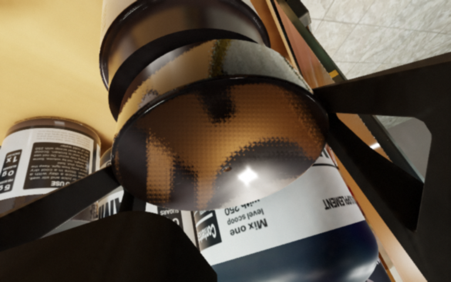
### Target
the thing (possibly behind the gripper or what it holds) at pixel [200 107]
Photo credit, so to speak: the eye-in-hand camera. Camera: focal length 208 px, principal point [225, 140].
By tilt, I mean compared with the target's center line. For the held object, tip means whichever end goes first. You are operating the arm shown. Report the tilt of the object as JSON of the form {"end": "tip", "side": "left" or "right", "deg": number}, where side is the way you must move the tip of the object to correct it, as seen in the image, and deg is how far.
{"end": "tip", "side": "left", "deg": 3}

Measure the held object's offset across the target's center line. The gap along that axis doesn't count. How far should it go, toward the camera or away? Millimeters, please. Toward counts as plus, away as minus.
+6.6 mm

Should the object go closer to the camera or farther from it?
Closer

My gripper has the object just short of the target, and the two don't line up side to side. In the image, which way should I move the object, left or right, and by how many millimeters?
Left, 6.0 mm

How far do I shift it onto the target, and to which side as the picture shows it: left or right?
6.0 mm to the left

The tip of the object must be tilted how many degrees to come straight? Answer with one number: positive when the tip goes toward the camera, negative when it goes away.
+10°
